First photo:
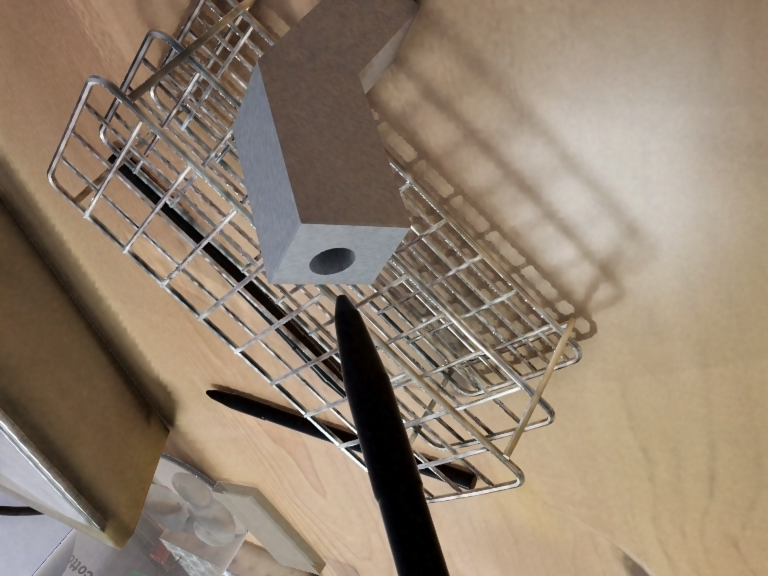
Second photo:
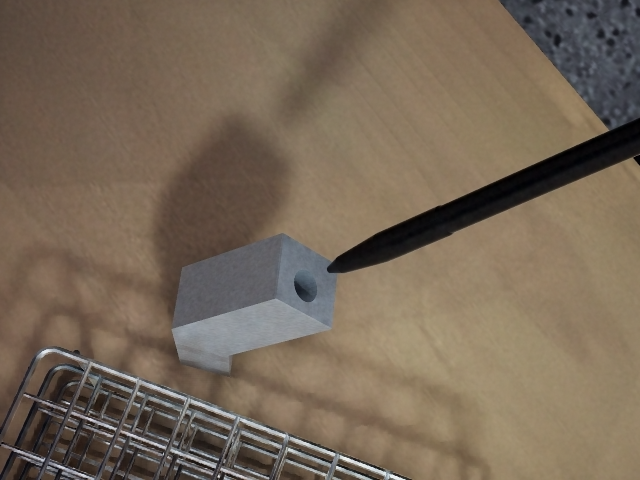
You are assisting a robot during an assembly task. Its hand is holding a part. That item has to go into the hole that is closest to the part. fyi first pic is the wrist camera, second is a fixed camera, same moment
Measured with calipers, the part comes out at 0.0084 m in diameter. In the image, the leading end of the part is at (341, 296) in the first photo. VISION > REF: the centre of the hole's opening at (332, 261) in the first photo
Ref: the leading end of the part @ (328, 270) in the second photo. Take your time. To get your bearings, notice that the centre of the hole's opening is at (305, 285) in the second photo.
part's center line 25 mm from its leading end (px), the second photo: (397, 240)
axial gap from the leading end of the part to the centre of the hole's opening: 10 mm
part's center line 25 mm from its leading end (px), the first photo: (373, 409)
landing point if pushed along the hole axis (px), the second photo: (303, 278)
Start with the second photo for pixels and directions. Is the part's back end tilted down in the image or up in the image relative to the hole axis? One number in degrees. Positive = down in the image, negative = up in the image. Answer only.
-5
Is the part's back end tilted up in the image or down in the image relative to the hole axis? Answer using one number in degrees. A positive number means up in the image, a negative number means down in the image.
5
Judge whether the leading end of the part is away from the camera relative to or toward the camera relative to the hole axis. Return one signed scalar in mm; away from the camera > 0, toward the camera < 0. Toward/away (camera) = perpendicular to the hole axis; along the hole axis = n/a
0
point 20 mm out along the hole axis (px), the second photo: (359, 269)
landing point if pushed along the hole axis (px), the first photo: (329, 255)
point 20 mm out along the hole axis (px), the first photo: (356, 347)
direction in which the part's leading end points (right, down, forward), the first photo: [-0.26, -0.79, 0.56]
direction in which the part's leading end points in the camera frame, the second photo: [-0.72, 0.33, 0.61]
